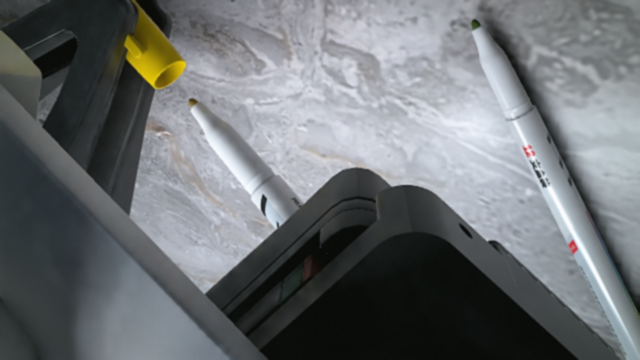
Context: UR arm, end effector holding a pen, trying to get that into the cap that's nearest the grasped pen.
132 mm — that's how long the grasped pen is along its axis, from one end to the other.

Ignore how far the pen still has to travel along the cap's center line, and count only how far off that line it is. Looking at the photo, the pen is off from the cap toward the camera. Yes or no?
No

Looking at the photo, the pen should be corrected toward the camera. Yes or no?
Yes

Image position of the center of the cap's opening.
(170, 74)

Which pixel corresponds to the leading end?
(189, 99)

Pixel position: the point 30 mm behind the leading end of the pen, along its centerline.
(259, 180)

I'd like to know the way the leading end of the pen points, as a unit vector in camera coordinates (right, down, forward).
[-0.65, -0.74, 0.17]

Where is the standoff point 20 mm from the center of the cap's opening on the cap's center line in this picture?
(217, 129)

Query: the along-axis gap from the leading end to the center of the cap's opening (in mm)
6.4 mm

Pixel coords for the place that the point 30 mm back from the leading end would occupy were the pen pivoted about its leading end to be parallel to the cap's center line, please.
(260, 180)

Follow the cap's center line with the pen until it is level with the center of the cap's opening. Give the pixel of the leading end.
(175, 82)

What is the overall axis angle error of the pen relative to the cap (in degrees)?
1.2°
